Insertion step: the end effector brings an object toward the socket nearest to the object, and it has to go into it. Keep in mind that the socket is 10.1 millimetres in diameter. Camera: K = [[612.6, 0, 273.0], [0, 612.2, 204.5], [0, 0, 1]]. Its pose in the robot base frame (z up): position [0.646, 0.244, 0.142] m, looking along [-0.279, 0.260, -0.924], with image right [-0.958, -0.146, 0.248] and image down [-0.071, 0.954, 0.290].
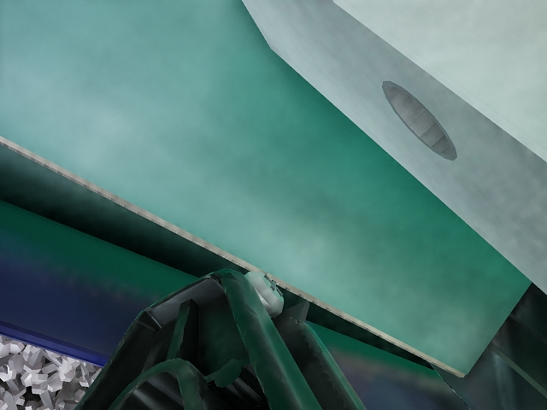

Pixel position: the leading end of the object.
(274, 284)

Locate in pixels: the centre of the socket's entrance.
(418, 121)

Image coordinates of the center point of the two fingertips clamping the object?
(229, 322)

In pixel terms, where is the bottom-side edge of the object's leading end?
(290, 305)

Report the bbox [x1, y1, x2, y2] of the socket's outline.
[387, 87, 450, 154]

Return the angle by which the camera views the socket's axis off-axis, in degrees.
76 degrees

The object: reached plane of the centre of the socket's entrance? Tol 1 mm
No

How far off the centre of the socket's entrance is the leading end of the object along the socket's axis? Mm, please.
24.7 mm

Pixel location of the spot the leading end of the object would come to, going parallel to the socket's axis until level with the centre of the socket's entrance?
(435, 139)

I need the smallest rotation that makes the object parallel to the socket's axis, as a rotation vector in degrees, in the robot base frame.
[4, -4, 0]

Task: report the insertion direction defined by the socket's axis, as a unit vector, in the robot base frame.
[-0.66, -0.75, 0.00]

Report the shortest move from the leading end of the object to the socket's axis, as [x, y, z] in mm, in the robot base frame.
[2.0, -1.7, -1.2]

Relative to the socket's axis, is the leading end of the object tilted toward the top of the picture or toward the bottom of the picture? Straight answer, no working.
Down

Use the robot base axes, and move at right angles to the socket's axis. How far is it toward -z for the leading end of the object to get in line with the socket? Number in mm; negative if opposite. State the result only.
+1.2

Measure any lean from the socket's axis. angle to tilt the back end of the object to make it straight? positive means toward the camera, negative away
+5°

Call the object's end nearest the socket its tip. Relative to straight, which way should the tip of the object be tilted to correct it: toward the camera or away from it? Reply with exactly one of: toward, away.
away

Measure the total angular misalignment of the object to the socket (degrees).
6 degrees
